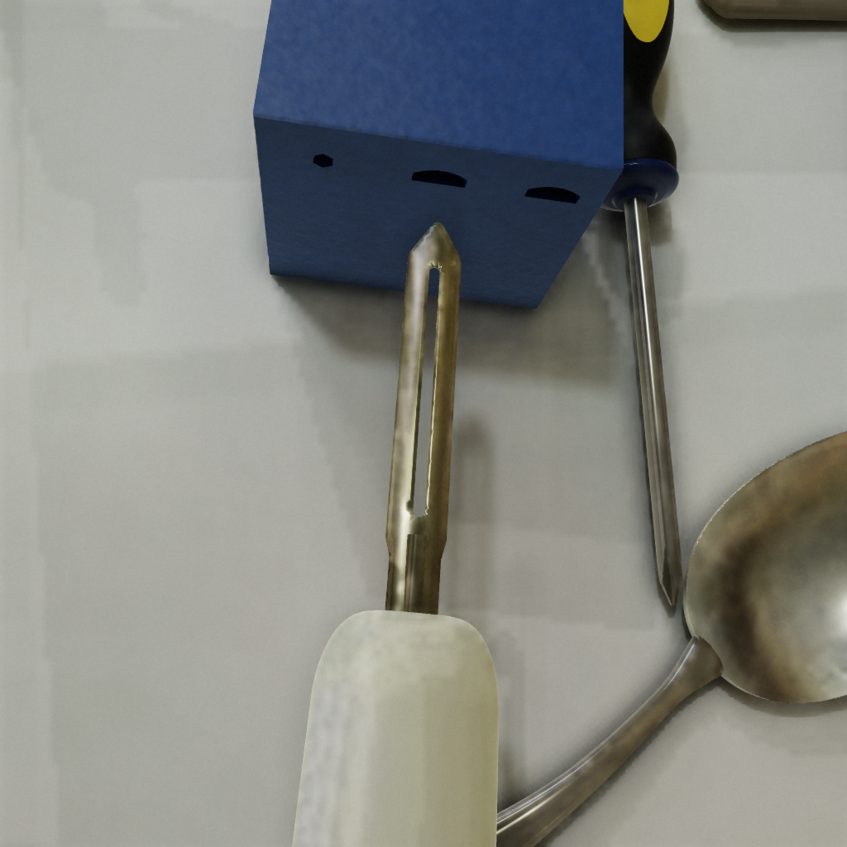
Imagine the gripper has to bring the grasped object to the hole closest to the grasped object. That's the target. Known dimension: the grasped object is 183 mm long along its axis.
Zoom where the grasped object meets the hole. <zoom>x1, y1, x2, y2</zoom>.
<zoom>280, 80, 620, 420</zoom>
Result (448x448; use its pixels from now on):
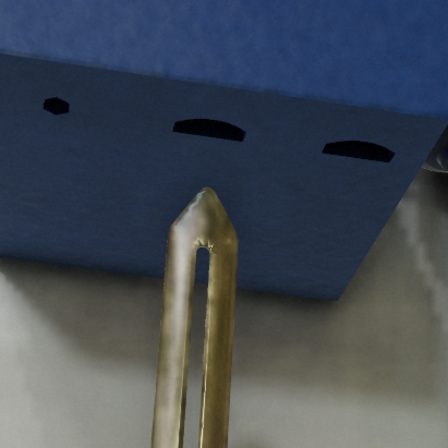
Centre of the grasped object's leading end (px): (207, 188)
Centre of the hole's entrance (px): (210, 128)
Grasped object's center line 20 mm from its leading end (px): (197, 319)
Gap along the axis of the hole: 12 mm
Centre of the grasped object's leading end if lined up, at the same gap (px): (204, 198)
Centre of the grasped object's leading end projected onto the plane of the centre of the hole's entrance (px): (213, 116)
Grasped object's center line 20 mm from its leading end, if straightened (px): (197, 319)
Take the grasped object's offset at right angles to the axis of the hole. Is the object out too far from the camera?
No
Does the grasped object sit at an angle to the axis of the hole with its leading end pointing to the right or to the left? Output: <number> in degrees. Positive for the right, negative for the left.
0
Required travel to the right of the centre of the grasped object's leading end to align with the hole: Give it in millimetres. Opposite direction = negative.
0
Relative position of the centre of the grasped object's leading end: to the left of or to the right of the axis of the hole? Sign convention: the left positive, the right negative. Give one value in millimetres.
0
